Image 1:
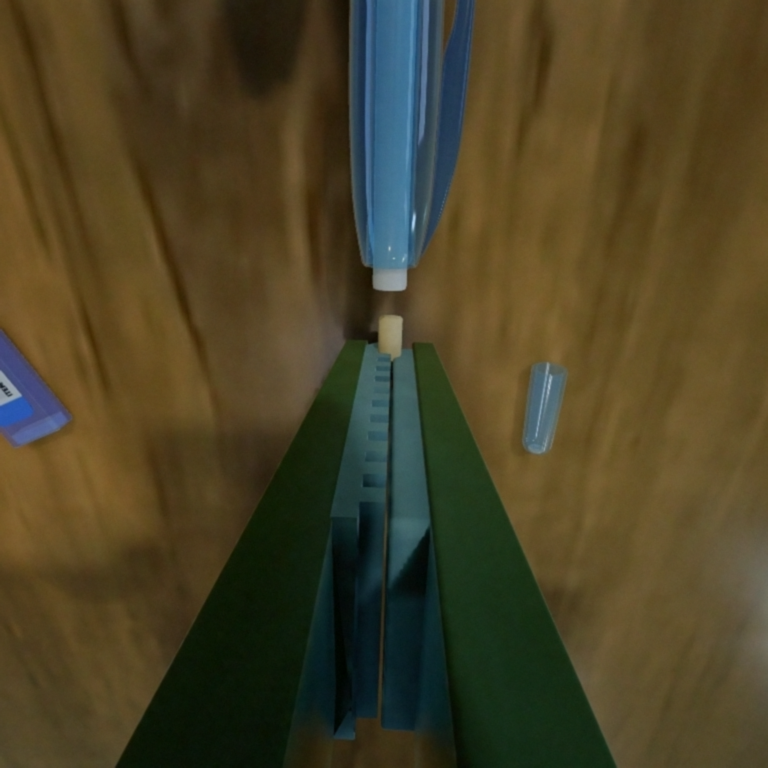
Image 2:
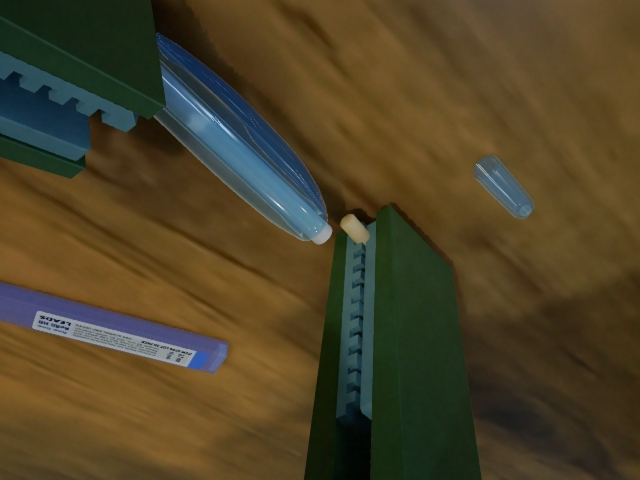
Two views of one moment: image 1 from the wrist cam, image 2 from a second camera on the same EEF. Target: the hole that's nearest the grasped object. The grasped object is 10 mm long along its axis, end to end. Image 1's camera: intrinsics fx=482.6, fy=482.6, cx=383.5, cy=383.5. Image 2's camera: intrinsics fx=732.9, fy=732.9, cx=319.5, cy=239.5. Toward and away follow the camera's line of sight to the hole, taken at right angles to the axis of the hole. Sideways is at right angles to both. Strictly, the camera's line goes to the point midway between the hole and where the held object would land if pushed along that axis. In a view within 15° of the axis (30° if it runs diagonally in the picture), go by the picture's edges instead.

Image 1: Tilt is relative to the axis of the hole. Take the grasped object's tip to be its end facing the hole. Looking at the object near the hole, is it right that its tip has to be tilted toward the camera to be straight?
Yes
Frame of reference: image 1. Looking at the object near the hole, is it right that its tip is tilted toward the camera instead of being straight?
No
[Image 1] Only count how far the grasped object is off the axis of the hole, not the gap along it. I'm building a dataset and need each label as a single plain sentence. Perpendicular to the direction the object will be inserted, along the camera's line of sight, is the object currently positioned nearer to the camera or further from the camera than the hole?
It is positioned further from the camera.
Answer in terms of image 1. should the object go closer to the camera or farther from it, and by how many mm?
closer to the camera, 9.5 mm
